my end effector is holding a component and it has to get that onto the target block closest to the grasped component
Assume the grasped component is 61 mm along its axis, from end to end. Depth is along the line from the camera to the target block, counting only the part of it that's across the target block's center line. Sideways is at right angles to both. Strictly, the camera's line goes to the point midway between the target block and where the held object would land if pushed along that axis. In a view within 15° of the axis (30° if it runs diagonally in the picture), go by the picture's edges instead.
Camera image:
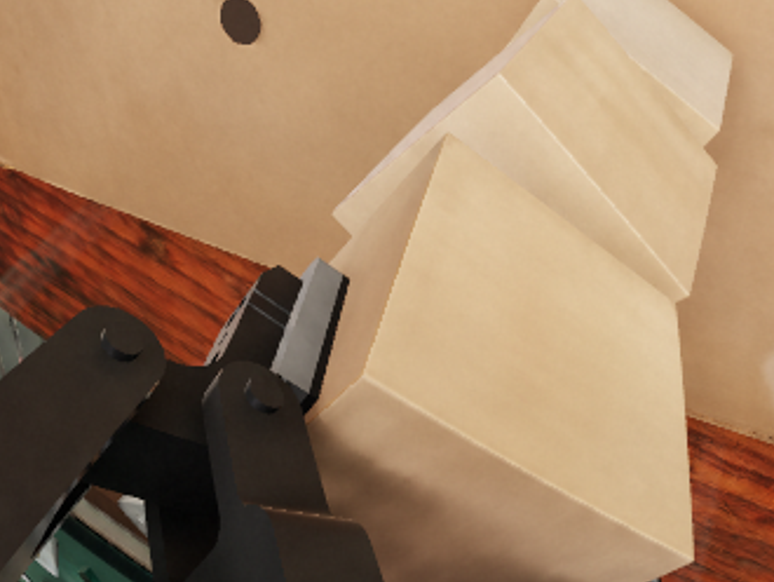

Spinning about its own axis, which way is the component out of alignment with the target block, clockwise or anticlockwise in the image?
It's out anticlockwise.
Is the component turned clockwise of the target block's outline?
No.
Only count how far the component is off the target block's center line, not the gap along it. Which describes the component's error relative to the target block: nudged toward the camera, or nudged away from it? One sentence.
It's nudged away from the camera.
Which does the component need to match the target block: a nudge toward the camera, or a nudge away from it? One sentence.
It needs a nudge toward the camera.
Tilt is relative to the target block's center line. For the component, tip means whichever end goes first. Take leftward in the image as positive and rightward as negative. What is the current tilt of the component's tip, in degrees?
12°
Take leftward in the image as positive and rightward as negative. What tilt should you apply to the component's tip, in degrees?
-12°
